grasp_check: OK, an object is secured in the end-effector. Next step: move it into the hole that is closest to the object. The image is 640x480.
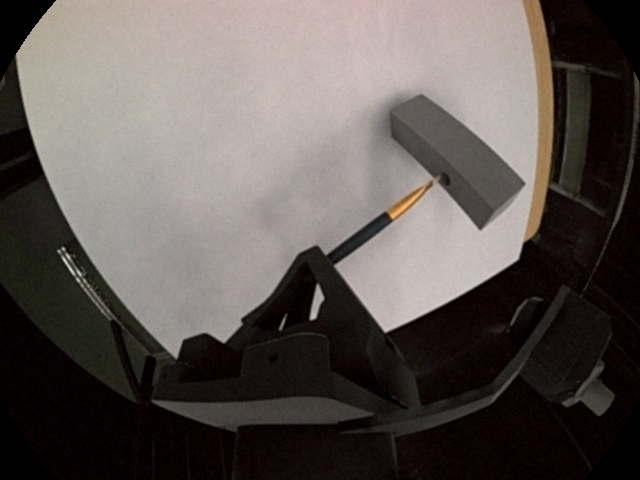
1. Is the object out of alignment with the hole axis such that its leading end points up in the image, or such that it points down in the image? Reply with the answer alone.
up

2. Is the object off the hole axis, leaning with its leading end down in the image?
no

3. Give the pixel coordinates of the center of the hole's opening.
(445, 179)

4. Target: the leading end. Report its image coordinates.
(440, 176)

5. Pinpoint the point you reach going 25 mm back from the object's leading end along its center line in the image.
(411, 199)

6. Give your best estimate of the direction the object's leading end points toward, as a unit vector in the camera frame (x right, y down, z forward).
[0.80, -0.59, -0.06]

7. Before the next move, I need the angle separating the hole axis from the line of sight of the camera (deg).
61

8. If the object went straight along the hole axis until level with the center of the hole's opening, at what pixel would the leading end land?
(442, 175)
